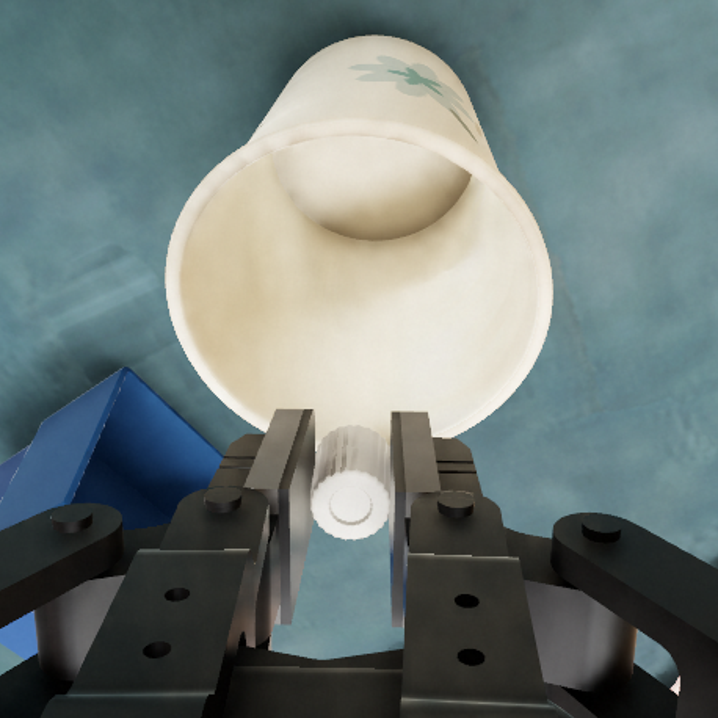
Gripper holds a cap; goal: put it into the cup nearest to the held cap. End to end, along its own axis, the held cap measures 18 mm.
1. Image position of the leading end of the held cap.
[353, 459]

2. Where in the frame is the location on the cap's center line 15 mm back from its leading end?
[351, 498]

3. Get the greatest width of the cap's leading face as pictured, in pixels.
79 px

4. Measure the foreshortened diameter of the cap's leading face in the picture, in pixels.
70 px

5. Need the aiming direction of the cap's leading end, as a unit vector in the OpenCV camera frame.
[0.00, -0.34, 0.94]

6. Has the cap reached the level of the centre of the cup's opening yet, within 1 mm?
No

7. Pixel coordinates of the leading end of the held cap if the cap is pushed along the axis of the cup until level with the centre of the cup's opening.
[355, 414]

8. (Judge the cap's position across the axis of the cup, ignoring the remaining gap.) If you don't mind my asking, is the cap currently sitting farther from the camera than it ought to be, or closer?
farther

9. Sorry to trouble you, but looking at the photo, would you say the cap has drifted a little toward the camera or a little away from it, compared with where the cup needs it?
away

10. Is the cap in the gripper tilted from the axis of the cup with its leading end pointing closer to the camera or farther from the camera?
Farther

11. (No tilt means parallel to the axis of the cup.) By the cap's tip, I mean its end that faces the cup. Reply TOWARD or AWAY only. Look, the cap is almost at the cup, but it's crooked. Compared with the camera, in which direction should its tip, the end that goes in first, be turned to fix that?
TOWARD
